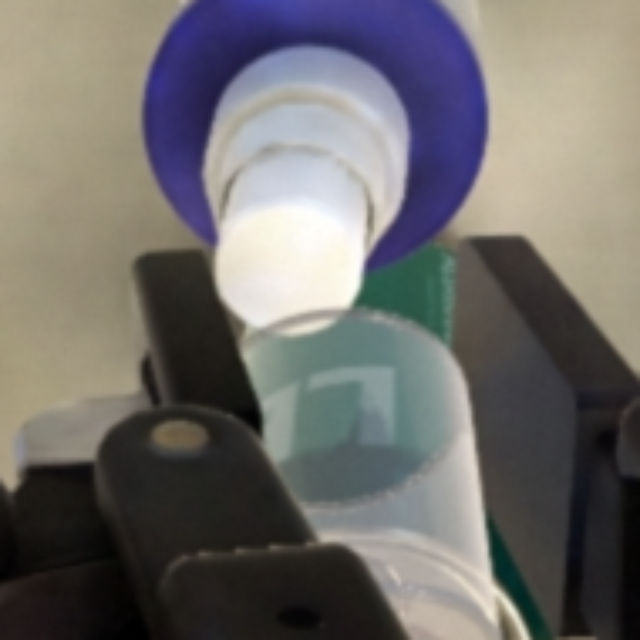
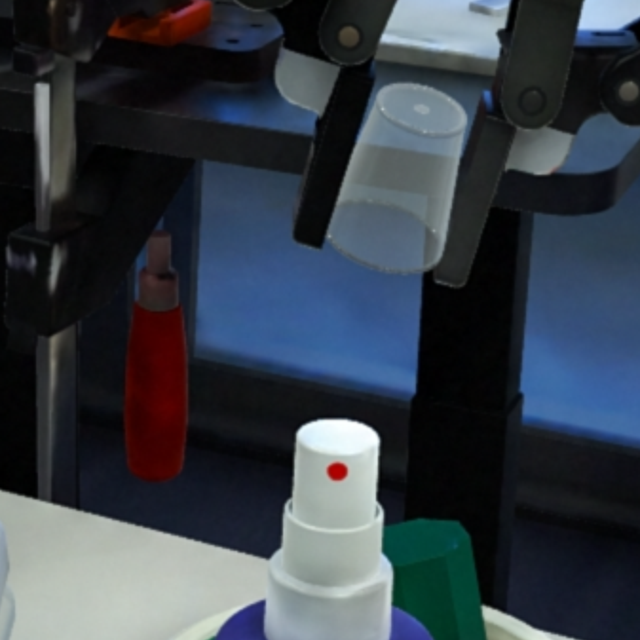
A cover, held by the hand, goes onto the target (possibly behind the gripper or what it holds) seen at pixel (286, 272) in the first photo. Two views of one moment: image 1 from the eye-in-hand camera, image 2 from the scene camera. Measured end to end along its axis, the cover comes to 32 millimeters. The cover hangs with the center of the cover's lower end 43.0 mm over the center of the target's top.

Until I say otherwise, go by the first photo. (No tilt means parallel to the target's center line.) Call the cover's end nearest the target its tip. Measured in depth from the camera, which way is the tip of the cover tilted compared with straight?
Toward the camera

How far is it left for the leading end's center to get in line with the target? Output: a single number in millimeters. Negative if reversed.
6.4

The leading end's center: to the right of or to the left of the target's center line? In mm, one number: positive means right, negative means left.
6.4

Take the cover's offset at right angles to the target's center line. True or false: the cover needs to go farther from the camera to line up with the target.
True

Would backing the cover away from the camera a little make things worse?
No

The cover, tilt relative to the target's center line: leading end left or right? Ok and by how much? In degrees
left, 12°

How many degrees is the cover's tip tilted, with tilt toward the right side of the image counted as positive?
-12°
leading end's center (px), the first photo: (330, 411)
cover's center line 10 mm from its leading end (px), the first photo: (347, 484)
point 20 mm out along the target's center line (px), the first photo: (274, 348)
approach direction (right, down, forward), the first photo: [0.23, -0.36, 0.90]
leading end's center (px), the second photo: (382, 237)
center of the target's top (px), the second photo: (337, 434)
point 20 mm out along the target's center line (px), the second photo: (342, 348)
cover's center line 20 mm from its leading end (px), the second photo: (407, 156)
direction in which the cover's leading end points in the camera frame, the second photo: [-0.27, 0.75, 0.61]
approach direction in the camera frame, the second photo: [-0.07, 0.89, 0.44]
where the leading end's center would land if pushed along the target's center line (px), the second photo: (370, 426)
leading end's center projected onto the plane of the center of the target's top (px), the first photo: (347, 234)
